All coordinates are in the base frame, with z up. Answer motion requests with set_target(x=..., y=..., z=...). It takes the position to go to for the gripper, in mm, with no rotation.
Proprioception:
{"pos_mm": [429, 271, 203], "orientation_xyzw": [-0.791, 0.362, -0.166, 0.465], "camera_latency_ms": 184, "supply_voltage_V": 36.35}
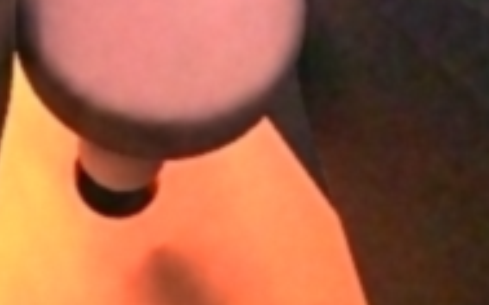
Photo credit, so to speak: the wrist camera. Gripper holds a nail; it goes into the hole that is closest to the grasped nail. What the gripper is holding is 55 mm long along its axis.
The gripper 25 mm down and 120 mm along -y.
set_target(x=429, y=151, z=178)
